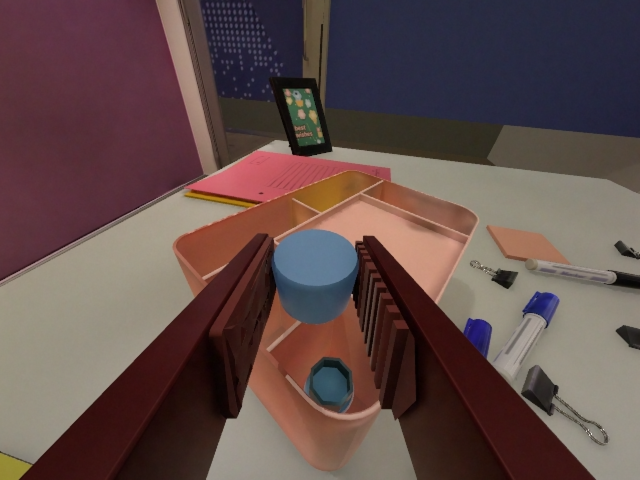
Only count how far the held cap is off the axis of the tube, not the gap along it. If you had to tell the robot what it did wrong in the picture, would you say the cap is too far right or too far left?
I'd say it's too far left.
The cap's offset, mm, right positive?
-11.3 mm
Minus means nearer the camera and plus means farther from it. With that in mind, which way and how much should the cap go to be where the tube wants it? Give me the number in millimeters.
-11.1 mm
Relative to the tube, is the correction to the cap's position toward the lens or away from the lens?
Toward the lens
